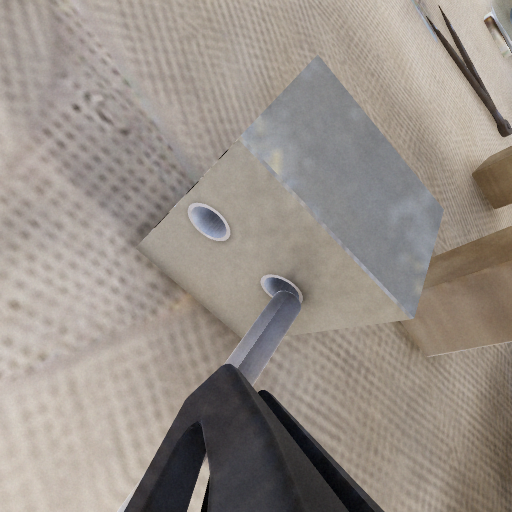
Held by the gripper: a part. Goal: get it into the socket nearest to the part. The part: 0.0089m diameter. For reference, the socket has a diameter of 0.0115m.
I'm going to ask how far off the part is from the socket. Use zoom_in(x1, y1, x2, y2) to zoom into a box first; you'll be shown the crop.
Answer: zoom_in(230, 280, 370, 420)
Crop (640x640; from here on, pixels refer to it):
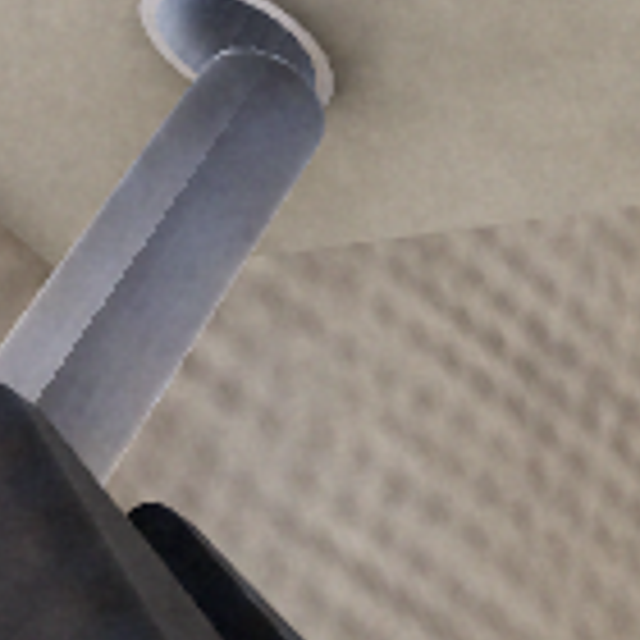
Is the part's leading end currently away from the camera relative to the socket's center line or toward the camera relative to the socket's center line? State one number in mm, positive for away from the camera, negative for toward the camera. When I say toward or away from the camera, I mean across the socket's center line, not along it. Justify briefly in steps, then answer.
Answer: Leading end at [273, 87], socket at [234, 47]
Gap along the axis ≈ 1.0 mm
Pushed straight in, it lands at [279, 76]
Its miss has a component of 2.6 px away from the camera
Scale that way ≈ 7.68 px/mm
Offset = 2.6 / 7.68 = 0.3 mm
=> +0.3
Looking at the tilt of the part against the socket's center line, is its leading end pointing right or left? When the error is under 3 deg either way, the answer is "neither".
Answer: right
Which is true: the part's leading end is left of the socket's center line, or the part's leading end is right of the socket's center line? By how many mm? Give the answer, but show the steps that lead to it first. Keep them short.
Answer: Leading end at [273, 87], socket at [234, 47]
Gap along the axis ≈ 1.0 mm
Pushed straight in, it lands at [279, 76]
Its miss has a component of 53.5 px right
Scale that way ≈ 15.34 px/mm
Offset = 53.5 / 15.34 = 3.5 mm
=> right, 3.5 mm
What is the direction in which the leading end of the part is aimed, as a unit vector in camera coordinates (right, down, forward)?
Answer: [0.52, -0.61, 0.60]
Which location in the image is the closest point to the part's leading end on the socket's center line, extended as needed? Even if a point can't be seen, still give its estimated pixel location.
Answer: [228, 58]
